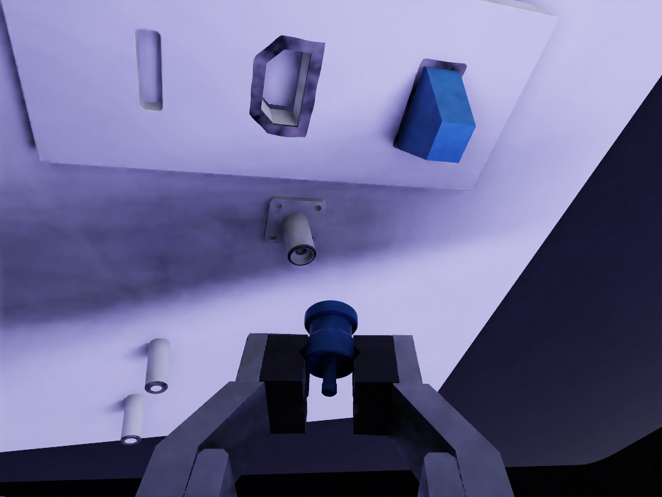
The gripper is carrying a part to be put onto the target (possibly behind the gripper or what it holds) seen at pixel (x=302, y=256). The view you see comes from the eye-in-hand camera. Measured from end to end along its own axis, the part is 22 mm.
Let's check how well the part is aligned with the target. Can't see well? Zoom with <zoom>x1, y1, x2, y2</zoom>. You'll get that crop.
<zoom>220, 190, 440, 410</zoom>
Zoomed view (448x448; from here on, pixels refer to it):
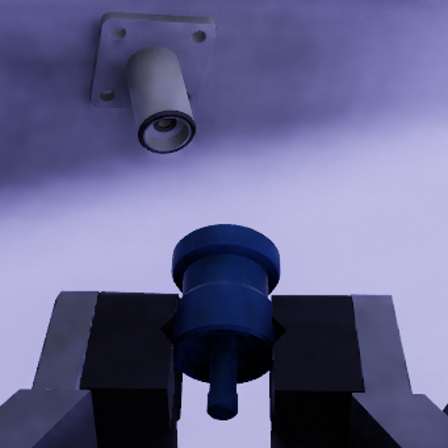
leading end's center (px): [226, 256]
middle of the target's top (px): [167, 134]
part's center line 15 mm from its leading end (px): [223, 359]
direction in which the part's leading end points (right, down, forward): [0.02, -0.69, 0.72]
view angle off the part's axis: 52°
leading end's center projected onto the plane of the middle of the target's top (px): [195, 139]

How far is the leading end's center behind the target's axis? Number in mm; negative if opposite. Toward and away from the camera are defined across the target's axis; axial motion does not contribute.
2.3

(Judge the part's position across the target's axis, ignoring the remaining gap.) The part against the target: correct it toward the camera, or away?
toward the camera

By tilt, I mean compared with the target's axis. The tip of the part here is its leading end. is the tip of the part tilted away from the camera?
yes

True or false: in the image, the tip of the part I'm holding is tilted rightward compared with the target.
True

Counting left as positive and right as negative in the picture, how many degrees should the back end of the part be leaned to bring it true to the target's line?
-13°

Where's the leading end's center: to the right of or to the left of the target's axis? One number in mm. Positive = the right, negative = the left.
3.8

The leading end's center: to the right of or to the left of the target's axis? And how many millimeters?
3.8 mm right
